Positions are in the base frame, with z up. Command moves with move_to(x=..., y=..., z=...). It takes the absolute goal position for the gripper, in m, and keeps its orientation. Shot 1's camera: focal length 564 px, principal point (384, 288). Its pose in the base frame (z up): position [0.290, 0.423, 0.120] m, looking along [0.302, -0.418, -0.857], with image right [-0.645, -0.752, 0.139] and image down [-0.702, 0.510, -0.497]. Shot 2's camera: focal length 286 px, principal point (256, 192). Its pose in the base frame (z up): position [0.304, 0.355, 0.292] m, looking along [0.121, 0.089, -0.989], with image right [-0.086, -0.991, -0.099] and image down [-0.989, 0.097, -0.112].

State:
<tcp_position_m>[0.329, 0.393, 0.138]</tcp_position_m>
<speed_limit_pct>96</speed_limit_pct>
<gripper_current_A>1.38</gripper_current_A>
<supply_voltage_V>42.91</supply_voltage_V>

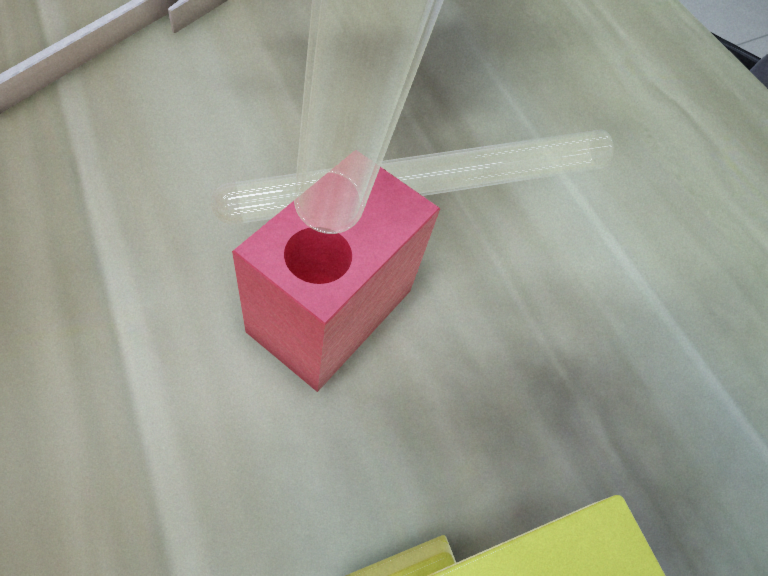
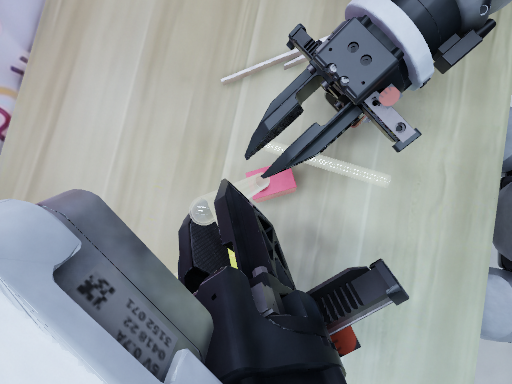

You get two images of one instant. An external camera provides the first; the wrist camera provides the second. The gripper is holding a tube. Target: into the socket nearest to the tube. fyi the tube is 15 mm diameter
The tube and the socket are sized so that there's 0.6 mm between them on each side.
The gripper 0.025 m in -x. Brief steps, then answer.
Now at [0.329, 0.393, 0.138]
Move by [-0.025, 0.000, 0.000]
x: 0.329 - 0.025 = 0.304
y: 0.393 + 0.000 = 0.393
z: 0.138 + 0.000 = 0.138
Answer: move_to(x=0.304, y=0.393, z=0.138)
